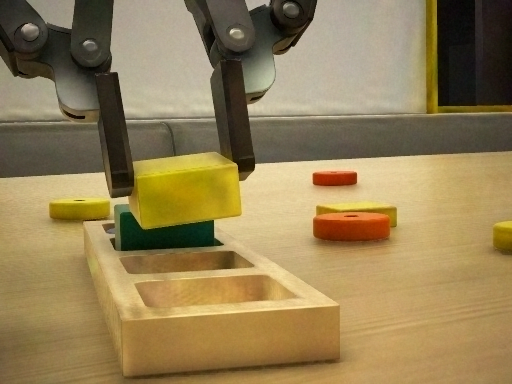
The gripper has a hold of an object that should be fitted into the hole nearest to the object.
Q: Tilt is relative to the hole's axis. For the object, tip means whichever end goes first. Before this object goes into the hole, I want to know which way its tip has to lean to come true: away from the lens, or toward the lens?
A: Toward the lens
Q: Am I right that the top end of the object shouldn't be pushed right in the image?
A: No
